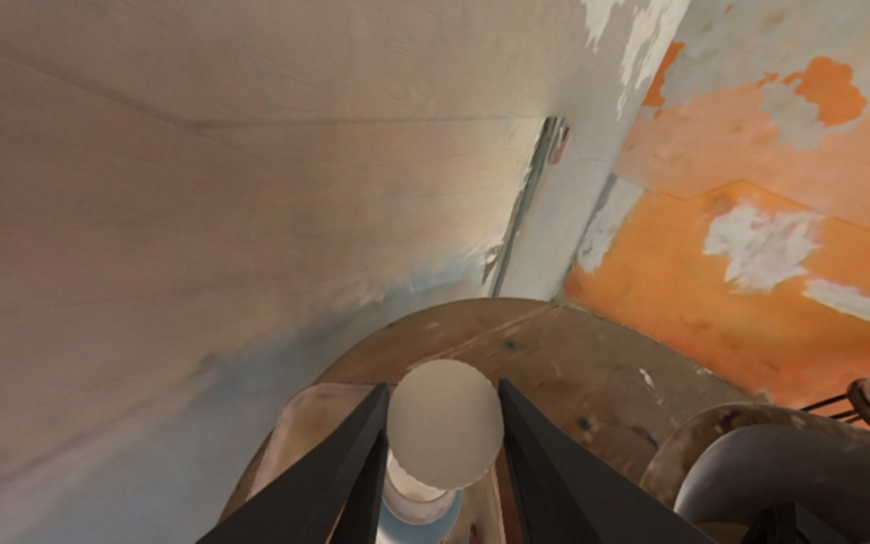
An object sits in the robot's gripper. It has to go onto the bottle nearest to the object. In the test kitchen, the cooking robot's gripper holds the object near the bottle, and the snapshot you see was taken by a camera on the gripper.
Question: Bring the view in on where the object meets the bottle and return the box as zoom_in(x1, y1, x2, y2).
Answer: zoom_in(300, 314, 530, 544)
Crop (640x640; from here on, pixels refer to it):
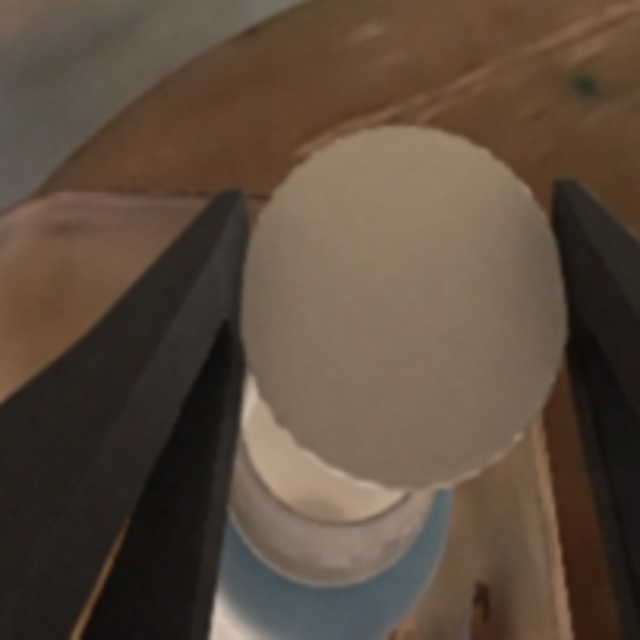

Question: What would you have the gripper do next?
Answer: Tilt the object's rear end 5.1° to the right and 15.3° away from the viewer, pivoting on its bottom. Shift the object 5.6 mm to the left and 1.5 mm toward the viewer. Then guide it straight on.
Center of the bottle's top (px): [341, 400]
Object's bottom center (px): [403, 306]
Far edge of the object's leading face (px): [434, 161]
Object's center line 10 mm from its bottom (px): [402, 289]
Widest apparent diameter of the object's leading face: 335 px
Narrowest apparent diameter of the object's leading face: 299 px
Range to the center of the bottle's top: 15.5 cm
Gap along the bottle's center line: 33.3 mm
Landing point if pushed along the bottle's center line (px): [376, 401]
